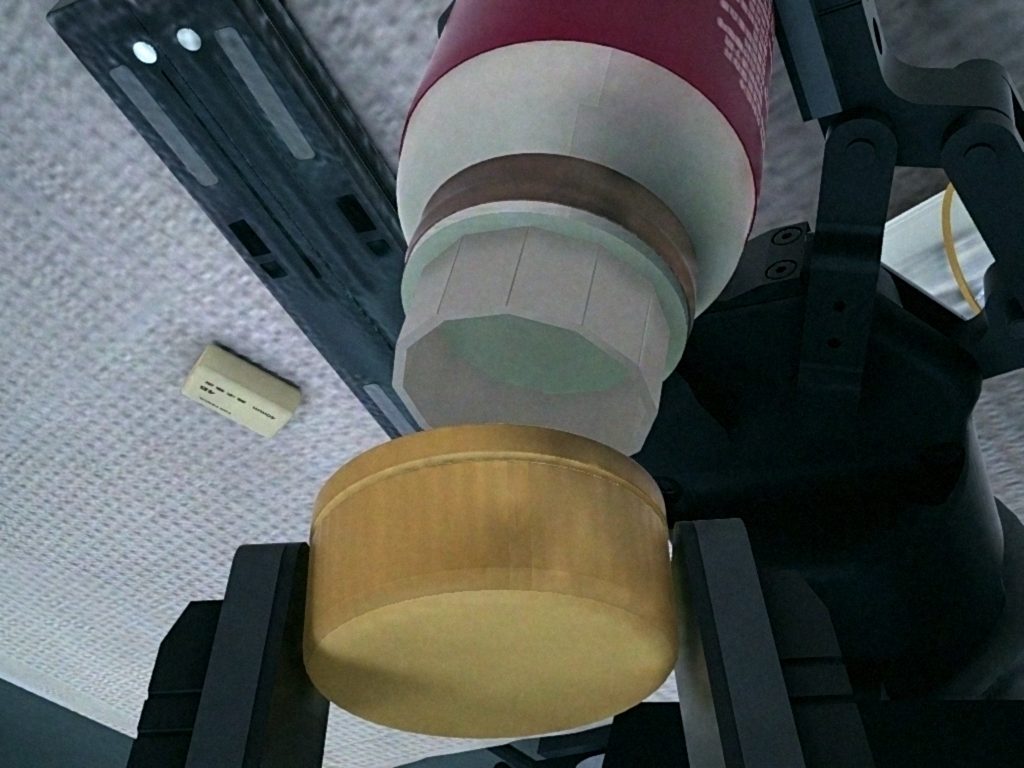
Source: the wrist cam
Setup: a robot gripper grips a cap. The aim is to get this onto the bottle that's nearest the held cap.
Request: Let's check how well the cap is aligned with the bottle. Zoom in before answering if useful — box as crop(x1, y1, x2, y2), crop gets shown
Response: crop(180, 70, 810, 700)
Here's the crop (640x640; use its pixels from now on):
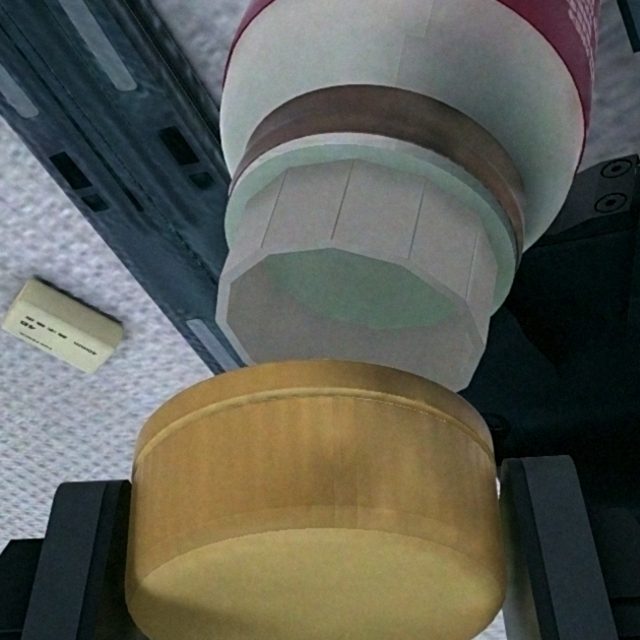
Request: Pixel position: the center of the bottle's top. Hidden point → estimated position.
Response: (346, 334)
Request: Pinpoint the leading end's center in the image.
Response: (314, 461)
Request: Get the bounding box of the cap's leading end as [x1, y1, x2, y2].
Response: [135, 357, 491, 541]
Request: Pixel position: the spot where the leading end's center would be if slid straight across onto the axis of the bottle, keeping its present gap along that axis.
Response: (312, 464)
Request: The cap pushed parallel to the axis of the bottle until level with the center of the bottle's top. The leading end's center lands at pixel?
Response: (348, 330)
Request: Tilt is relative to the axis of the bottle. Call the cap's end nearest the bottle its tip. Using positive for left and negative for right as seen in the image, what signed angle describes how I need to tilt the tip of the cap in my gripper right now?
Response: -14°
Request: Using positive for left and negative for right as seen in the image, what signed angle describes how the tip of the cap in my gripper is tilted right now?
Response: 14°
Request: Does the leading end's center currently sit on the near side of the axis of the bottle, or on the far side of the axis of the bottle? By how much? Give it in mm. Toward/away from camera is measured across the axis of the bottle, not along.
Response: near side, 0.8 mm
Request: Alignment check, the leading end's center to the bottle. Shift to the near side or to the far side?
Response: far side
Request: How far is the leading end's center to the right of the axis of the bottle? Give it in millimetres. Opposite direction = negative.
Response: +0.1
